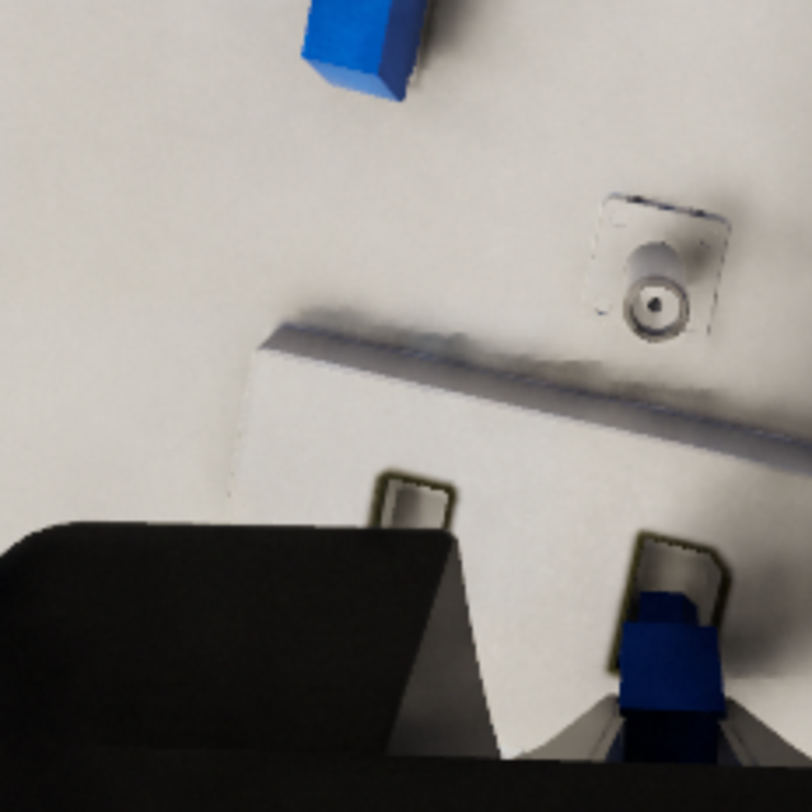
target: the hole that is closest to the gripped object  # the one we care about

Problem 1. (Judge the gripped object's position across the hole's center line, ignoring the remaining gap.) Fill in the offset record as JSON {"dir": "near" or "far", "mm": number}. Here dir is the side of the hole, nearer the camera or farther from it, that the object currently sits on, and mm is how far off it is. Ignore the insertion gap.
{"dir": "far", "mm": 5}
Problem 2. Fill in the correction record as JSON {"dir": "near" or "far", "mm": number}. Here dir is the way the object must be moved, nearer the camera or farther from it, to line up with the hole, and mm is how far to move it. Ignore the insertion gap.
{"dir": "near", "mm": 5}
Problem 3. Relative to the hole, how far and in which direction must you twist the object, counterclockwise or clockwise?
Twist it 11.5° clockwise.
